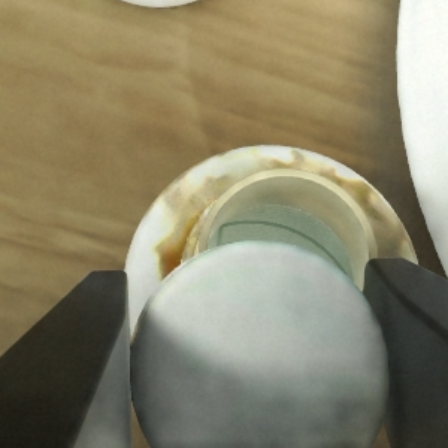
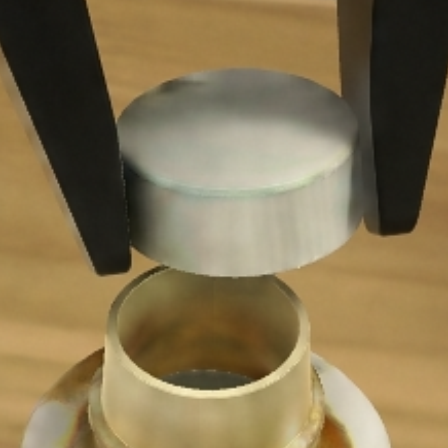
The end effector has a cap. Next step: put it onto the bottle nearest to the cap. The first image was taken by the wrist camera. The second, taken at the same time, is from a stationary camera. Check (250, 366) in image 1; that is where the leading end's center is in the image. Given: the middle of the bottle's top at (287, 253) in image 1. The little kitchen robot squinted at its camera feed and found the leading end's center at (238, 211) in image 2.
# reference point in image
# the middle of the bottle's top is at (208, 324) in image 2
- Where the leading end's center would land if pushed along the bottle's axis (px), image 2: (237, 236)
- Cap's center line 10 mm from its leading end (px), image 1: (259, 372)

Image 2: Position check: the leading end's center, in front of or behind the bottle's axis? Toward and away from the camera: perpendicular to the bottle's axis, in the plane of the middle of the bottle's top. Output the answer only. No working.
Behind
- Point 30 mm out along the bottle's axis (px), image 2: (213, 108)

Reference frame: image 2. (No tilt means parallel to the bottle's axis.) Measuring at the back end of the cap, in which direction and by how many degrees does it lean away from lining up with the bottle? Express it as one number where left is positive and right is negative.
+3°

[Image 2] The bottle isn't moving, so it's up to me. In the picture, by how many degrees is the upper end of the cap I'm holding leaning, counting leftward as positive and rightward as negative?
3°
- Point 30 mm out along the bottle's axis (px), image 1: (319, 181)

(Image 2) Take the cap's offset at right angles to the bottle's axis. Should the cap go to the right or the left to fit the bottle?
It should go to the left.

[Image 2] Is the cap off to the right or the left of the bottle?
It's off to the right.
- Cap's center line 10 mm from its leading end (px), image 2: (236, 132)
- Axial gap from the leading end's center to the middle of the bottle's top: 3.7 mm

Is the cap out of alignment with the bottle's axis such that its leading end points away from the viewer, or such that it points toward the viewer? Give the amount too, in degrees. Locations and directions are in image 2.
9° toward
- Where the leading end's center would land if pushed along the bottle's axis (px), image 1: (248, 370)
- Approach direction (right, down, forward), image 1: [0.01, 0.38, 0.93]
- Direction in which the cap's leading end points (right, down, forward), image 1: [-0.02, 0.21, 0.98]
